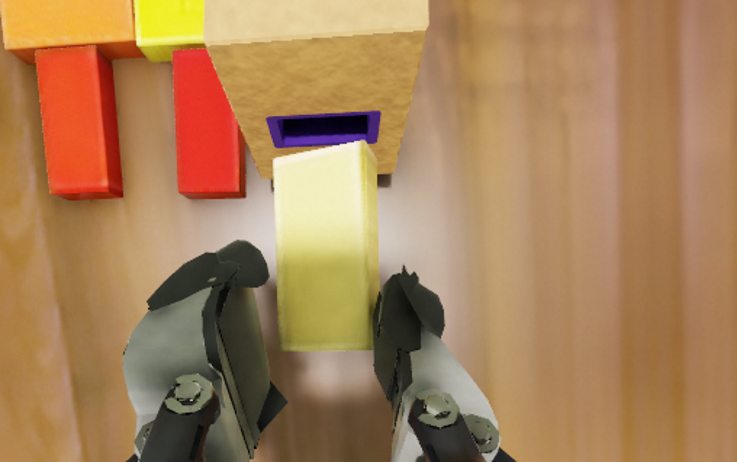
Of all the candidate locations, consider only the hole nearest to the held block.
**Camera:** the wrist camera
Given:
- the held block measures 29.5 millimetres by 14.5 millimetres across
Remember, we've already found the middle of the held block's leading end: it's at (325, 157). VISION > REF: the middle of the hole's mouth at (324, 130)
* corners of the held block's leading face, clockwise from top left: (271, 157), (365, 138), (377, 157), (291, 173)
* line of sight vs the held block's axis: 68°
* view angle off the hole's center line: 59°
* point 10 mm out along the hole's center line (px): (324, 158)
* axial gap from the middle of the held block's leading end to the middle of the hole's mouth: 16 mm
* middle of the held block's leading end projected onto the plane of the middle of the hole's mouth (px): (324, 107)
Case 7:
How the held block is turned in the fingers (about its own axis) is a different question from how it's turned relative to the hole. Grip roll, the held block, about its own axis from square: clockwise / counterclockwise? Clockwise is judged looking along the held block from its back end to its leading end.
counterclockwise
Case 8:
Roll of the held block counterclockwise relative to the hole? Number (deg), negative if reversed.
+17
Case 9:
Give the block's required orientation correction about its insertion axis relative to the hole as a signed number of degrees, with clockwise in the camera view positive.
17°
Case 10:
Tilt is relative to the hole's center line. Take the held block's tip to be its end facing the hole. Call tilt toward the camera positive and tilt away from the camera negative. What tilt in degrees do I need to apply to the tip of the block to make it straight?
-6°
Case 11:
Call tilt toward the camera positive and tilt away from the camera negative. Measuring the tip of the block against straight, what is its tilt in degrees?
+6°
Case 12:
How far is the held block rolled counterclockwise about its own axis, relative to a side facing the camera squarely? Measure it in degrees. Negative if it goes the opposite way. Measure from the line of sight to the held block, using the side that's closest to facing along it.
+19
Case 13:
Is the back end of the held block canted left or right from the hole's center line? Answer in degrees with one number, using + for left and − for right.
-1
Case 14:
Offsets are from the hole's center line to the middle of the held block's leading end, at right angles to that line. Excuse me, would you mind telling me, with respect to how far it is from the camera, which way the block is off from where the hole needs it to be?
Too near the camera
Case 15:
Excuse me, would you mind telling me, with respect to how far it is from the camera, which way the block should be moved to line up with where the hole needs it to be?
Farther from the camera
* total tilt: 7°
